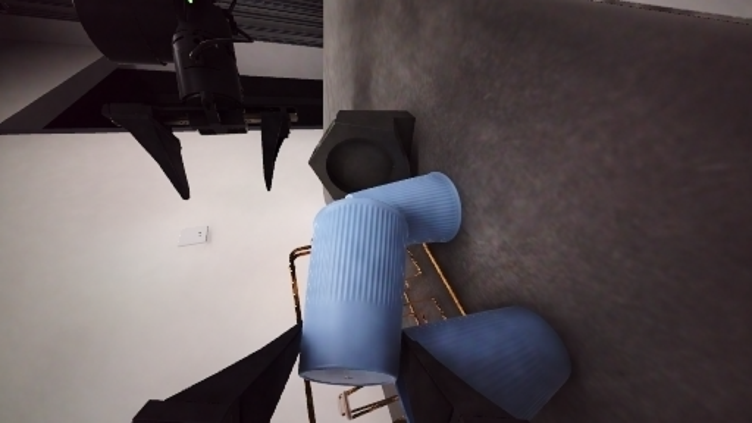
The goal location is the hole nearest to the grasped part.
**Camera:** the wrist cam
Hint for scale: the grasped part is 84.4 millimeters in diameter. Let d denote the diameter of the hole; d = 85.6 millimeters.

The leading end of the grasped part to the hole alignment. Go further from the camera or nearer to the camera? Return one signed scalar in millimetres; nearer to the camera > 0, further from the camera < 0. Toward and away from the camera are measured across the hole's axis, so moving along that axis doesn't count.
-8

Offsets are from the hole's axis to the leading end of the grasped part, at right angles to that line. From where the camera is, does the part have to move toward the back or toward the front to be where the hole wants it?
back
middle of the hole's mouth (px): (360, 169)
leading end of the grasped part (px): (361, 231)
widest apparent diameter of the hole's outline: 68 px
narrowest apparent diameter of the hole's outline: 58 px
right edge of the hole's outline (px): (393, 174)
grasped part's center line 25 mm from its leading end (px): (359, 255)
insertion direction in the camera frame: [0.03, -0.68, 0.73]
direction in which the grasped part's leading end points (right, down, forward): [0.02, -0.71, 0.70]

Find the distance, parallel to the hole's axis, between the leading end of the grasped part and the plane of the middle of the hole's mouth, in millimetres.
Can't tell exactly from this far: about 95 to 125 mm. A closer look would help.
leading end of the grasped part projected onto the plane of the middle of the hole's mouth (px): (368, 165)
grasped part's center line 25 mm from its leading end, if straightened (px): (358, 254)
